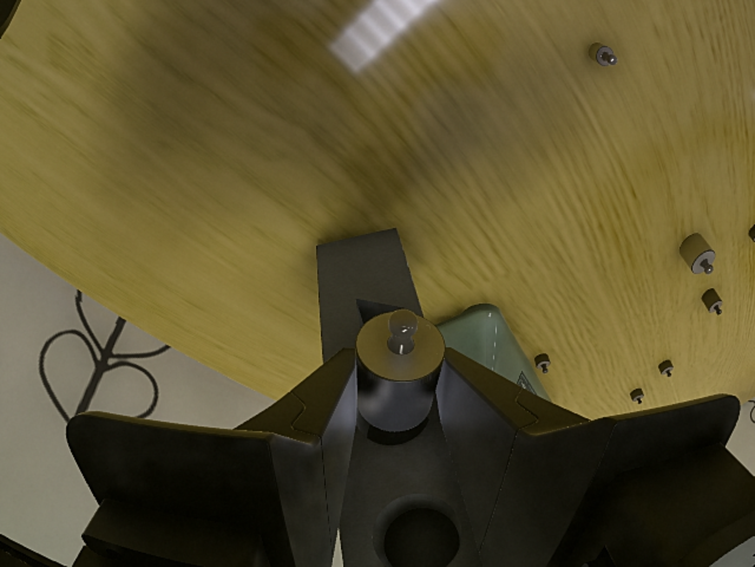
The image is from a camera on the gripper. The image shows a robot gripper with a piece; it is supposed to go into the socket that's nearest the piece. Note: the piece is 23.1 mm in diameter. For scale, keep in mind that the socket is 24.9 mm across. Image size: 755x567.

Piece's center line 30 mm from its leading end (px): (401, 335)
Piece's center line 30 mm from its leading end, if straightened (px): (378, 342)
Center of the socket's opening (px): (392, 409)
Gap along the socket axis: 7.7 mm
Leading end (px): (394, 398)
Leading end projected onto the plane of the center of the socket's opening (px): (397, 409)
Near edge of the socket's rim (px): (402, 443)
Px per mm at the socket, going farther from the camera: 2.7
